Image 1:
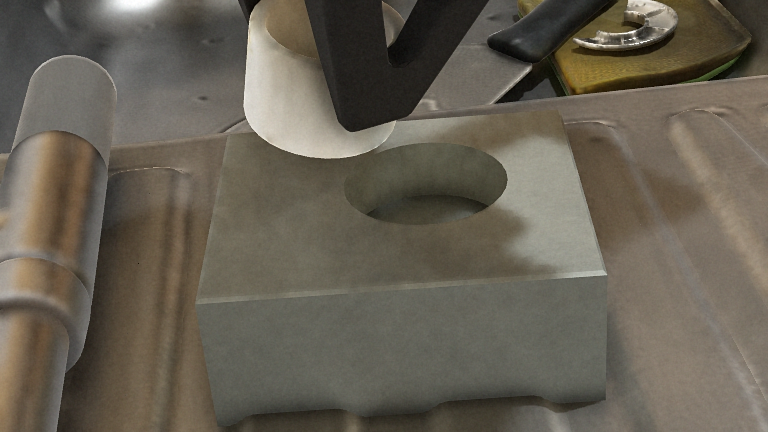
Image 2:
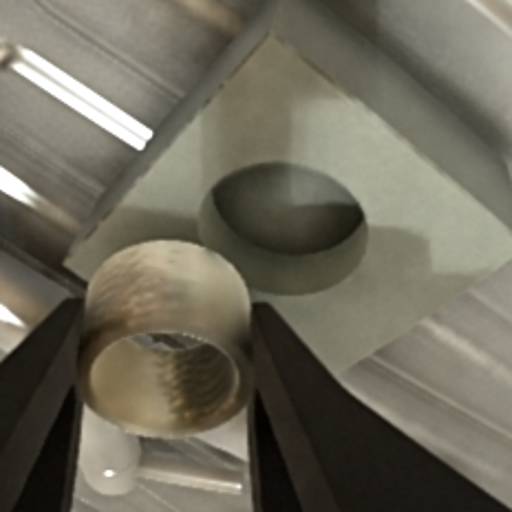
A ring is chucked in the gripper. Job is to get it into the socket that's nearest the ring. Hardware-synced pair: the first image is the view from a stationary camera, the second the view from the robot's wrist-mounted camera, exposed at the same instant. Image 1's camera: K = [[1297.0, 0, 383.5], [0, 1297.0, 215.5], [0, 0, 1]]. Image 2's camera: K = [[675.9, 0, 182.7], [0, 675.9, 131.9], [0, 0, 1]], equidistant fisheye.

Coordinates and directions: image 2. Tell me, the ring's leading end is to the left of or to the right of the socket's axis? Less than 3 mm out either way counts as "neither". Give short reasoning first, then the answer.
Leading end at [167, 302], socket at [282, 234]
Gap along the axis ≈ 11.4 mm
Pushed straight in, it lands at [182, 261]
Its miss has a component of 88.1 px to the left
Scale that way ≈ 5.33 px/mm
Offset = 88.1 / 5.33 = 16.5 mm
So: left
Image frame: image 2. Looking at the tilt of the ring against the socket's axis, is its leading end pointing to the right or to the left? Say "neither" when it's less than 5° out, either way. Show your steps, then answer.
Leading end at [167, 302]
20 mm back along its center line: [164, 384]
If it were straight, that would be at [136, 387]
The difference has a component of 26.4 px to the right
At about 6.22 px/mm, that's 26.4 / 6.22 = 4.2 mm
Its tail end leans asin(4.2 / 20) = 12° that way, so its leading end points to the left
So: left
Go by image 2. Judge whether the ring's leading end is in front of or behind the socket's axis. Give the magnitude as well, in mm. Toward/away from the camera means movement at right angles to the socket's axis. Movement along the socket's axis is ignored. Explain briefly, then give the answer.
Image 2: leading end at [167, 302], socket at [282, 234]
Image 1: leading end at [319, 114], socket at [425, 181]
Let g be the gap along the axis, d the offset away from image 2's camera, and s the offset to the right in image 2
s ≈ -16.5 mm
In image 2 it looks 16.3 mm out along the axis: 0.64 g + 0.76 d + 0.08 s = 16.3
In image 1 it looks 14.4 mm out along the axis: 0.87 g - 0.22 d - 0.45 s = 14.4
Solving: g = 11.4 mm, d = 13.5 mm
So: behind, 13.5 mm
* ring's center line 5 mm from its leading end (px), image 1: [322, 92]
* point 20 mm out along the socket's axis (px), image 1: [418, 87]
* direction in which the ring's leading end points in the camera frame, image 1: [-0.12, 0.77, 0.63]
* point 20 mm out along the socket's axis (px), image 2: [266, 313]
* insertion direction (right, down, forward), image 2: [0.24, -0.51, 0.82]
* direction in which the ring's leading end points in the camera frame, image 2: [0.01, -0.46, 0.89]
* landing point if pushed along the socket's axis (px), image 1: [325, 166]
